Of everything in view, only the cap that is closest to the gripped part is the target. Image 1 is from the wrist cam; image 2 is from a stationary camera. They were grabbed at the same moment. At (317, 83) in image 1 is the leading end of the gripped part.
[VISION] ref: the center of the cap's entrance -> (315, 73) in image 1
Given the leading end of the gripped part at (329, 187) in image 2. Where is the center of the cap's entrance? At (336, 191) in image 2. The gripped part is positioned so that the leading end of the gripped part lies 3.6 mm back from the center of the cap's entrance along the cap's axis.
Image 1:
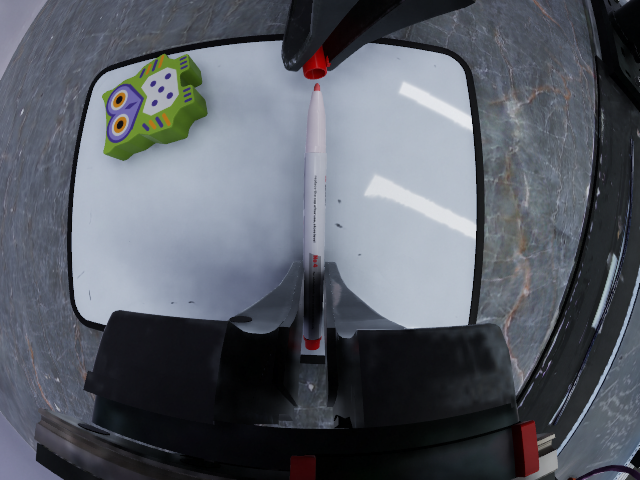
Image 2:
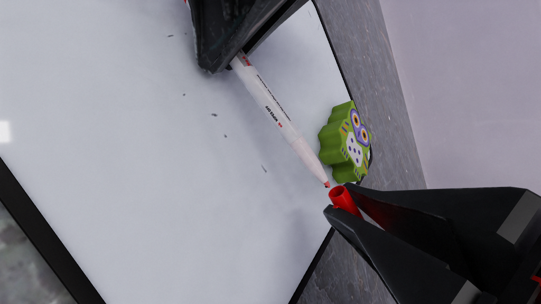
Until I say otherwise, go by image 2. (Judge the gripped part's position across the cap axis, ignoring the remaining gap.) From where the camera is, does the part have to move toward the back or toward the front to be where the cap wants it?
front
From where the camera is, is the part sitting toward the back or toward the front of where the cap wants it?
back
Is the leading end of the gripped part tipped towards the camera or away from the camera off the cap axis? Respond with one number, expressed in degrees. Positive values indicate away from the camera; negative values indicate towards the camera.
-16
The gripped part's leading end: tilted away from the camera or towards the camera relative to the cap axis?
Towards
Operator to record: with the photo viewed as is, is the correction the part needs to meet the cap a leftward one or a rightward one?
Rightward
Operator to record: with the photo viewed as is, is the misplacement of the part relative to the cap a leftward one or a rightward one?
Leftward
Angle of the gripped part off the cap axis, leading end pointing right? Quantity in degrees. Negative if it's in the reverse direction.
5
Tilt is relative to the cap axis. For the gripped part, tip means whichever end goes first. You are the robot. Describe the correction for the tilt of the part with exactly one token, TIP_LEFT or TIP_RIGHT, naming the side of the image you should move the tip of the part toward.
TIP_LEFT
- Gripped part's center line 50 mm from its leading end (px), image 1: (314, 191)
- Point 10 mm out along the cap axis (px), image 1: (318, 92)
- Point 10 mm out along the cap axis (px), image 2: (328, 178)
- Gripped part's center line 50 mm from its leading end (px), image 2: (276, 114)
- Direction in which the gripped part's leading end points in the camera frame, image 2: [0.59, 0.81, 0.04]
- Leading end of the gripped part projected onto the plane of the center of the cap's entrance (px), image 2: (332, 192)
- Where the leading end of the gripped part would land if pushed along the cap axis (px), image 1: (316, 76)
